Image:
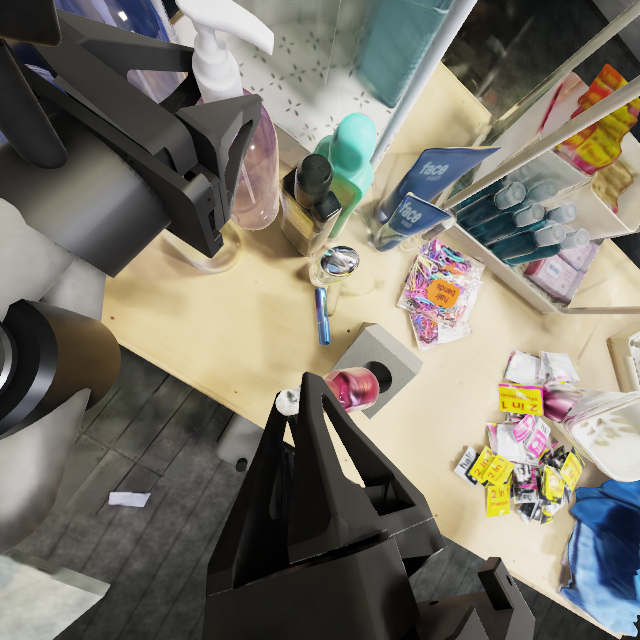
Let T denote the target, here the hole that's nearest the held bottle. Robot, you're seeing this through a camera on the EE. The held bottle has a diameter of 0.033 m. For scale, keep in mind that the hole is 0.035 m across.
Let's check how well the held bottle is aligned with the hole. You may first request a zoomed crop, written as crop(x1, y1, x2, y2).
crop(200, 270, 440, 510)
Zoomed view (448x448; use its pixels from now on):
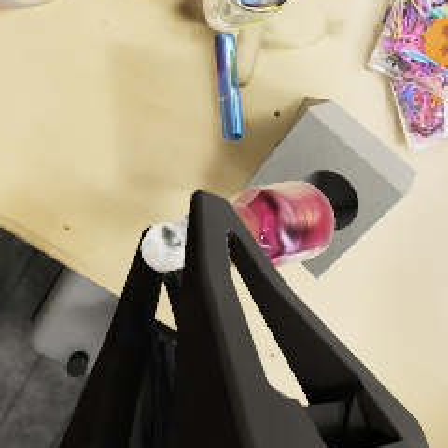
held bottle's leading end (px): [304, 218]
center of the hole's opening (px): [327, 200]
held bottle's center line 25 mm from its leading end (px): [274, 224]
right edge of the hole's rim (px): [358, 206]
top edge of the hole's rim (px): [327, 170]
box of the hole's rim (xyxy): [298, 170, 358, 230]
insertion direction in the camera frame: [0.51, -0.08, 0.86]
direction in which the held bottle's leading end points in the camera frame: [0.63, 0.13, 0.76]

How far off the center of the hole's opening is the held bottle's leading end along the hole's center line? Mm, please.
Can't tell exactly at this size: about 40 to 66 mm. A closer look would help.
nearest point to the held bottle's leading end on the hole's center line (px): [292, 234]
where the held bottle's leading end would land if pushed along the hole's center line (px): [337, 186]

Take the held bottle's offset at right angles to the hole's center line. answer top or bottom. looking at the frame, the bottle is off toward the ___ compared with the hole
top

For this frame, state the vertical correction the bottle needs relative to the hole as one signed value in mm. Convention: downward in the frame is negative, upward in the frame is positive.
-9 mm

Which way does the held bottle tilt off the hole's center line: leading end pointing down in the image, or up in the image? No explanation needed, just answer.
down

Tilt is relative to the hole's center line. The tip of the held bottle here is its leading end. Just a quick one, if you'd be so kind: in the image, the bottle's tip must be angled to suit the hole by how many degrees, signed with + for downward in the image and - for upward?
-11°

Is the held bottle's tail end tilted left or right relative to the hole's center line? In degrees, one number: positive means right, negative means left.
-9

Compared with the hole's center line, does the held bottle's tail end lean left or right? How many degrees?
left, 9°
